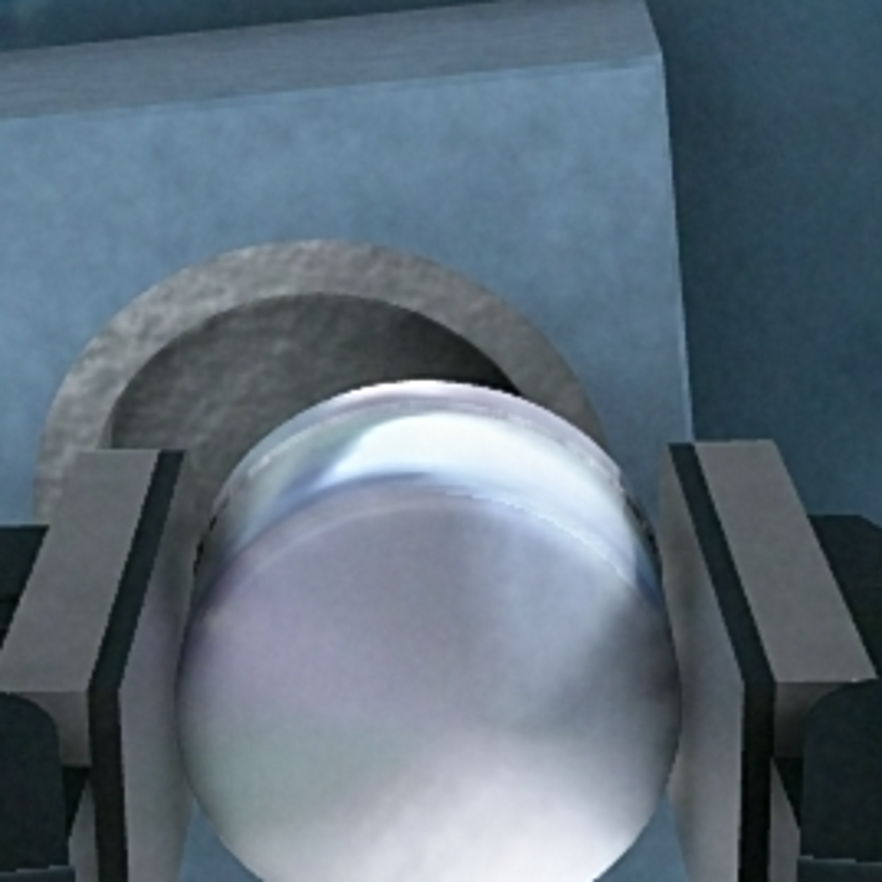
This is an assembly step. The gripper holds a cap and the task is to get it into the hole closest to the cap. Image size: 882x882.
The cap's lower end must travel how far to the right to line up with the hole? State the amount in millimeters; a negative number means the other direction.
-8

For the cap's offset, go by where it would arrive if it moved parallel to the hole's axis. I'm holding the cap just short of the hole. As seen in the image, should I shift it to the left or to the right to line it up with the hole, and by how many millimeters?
To the left, 8 mm

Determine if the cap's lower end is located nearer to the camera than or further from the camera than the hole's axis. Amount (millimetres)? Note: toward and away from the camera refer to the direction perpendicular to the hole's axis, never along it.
nearer, 5 mm

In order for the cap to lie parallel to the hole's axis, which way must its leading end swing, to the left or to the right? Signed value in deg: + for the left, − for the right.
-1
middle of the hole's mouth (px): (323, 515)
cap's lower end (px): (428, 584)
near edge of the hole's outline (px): (351, 289)
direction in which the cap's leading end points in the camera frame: [0.02, -0.31, 0.95]
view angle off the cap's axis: 25°
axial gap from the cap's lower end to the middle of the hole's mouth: 22 mm
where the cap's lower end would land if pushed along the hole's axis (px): (436, 466)
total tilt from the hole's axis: 2°
